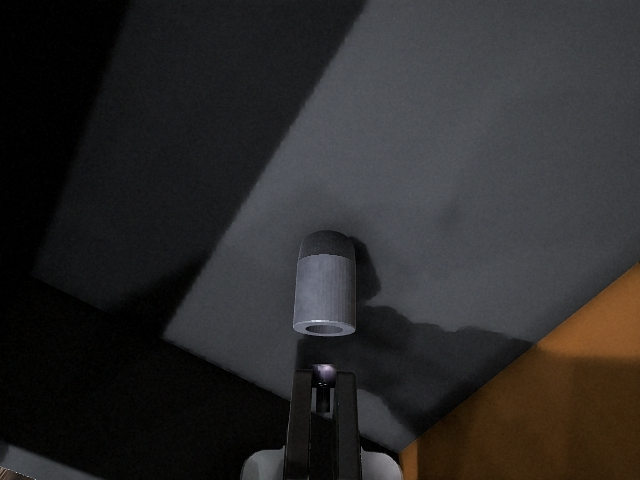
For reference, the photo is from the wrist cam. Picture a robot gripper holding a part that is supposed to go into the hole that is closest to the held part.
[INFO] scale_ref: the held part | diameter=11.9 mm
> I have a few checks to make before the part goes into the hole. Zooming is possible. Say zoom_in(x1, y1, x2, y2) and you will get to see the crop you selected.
zoom_in(250, 300, 410, 460)
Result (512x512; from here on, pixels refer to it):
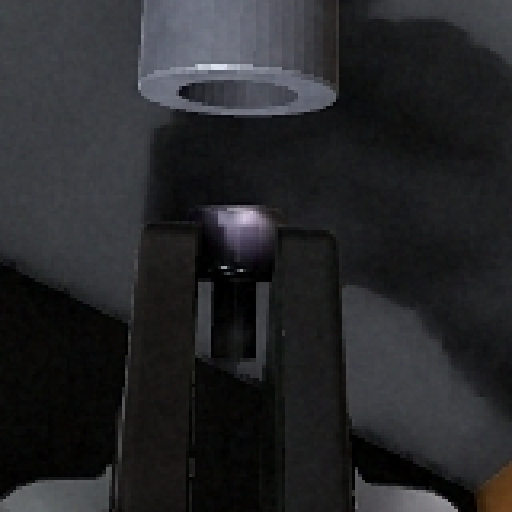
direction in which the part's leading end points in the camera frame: [0.02, -0.93, 0.36]
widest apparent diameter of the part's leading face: 102 px
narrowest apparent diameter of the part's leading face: 7 px
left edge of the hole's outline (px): [177, 92]
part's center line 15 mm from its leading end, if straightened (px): [231, 348]
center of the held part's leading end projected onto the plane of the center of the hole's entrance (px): [239, 99]

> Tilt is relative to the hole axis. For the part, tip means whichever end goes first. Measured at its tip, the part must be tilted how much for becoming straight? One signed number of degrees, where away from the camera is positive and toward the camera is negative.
+4°
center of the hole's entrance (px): [237, 94]

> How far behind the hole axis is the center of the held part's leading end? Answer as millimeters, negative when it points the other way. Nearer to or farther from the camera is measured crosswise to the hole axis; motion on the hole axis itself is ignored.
2
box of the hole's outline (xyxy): [177, 80, 298, 108]
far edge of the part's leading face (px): [235, 210]
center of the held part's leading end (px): [236, 207]
